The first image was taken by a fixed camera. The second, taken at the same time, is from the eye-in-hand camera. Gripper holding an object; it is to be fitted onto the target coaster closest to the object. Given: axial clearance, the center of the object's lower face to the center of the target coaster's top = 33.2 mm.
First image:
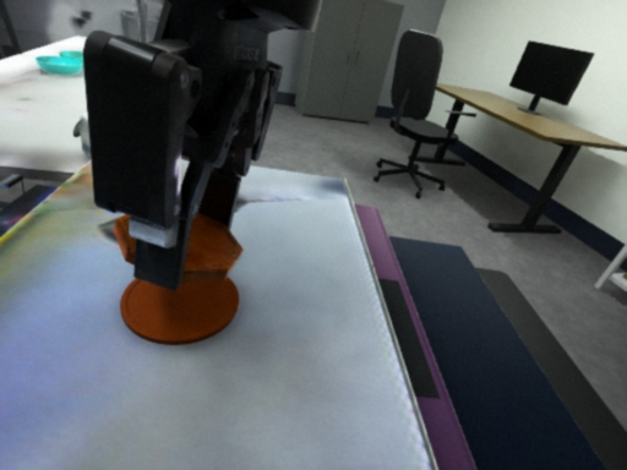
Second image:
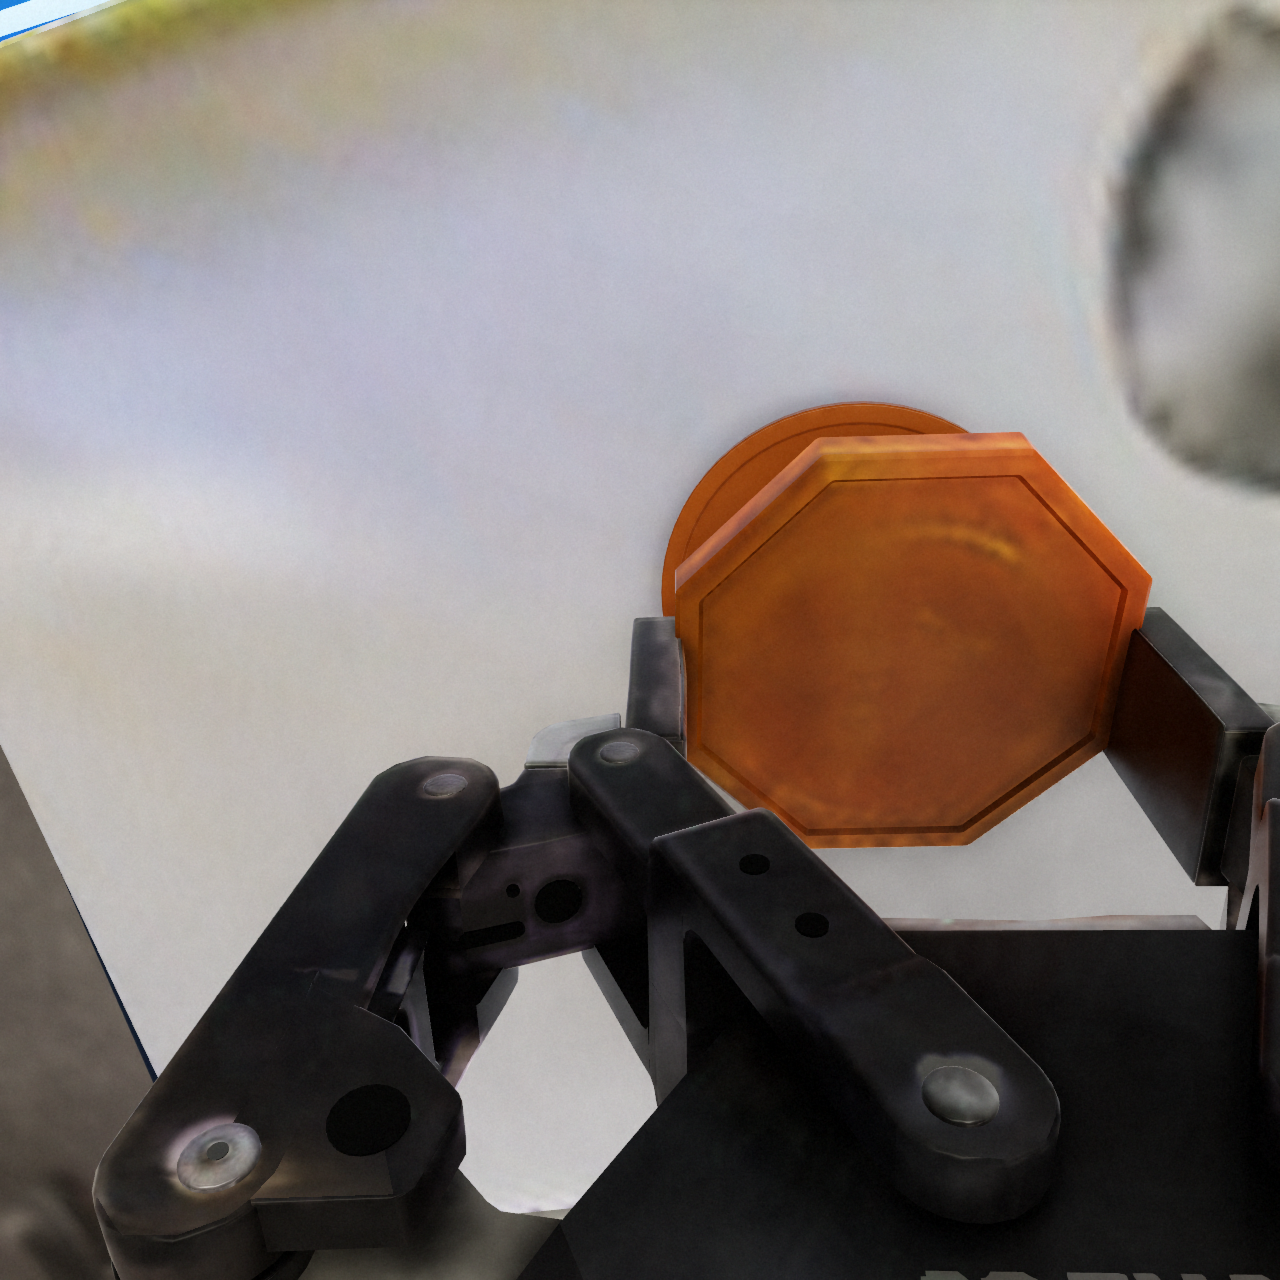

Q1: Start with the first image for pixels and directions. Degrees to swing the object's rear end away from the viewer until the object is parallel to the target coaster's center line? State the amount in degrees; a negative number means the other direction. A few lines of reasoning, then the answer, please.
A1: If it were straight, the object would be seen about 55° from end-on
It's seen about 57° from end-on
Its rear end leans 57 - 55 = 2° away from the viewer, so its leading end points toward the viewer
Answer: -2
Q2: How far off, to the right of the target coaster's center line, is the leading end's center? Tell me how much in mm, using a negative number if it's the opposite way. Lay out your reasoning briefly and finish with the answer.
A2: Leading end at [180, 245], target coaster at [182, 297]
Gap along the axis ≈ 33.2 mm
Pushed straight on, it lands at [180, 290]
Its miss has a component of 2.7 px to the left
Scale that way ≈ 1.77 px/mm
Offset = 2.7 / 1.77 = 1.5 mm
Answer: -1.5
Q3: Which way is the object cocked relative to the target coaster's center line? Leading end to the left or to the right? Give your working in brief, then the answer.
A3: Leading end at [180, 245]
10 mm back along its center line: [184, 231]
If it were straight, that would be at [180, 230]
The difference has a component of 4.3 px to the right
At about 1.94 px/mm, that's 4.3 / 1.94 = 2.2 mm
Its rear end leans asin(2.2 / 10) = 13° that way, so its leading end points to the left
Answer: left
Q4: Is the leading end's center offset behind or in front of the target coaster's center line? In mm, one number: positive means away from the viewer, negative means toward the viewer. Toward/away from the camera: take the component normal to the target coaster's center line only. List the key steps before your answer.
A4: The first image: leading end at [180, 245], target coaster at [182, 297]
The second image: leading end at [894, 644], target coaster at [853, 599]
Let g be the gap along the axis, d the offset away from the first image's camera, and s the offset to the right in the first image
s ≈ -1.5 mm
In the first image it looks 28.4 mm out along the axis: 0.74 g + 0.68 d = 28.4
In the second image it looks 5.0 mm across the axis (right is positive): 0.95 d + 0.32 s = 5.0
Solving: g = 33.1 mm, d = 5.8 mm
Answer: 5.8
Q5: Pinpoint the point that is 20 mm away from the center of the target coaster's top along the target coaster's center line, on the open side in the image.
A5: [183, 270]
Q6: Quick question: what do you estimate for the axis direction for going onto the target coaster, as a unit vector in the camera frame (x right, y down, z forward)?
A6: [-0.19, 0.83, 0.52]
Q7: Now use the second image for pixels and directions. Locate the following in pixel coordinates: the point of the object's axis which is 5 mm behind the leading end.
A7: [900, 663]
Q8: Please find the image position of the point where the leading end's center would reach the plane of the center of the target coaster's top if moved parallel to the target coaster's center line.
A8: [881, 578]
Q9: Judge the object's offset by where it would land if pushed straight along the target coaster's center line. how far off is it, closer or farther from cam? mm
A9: closer, 3.1 mm
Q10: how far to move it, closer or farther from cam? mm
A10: farther, 3.1 mm
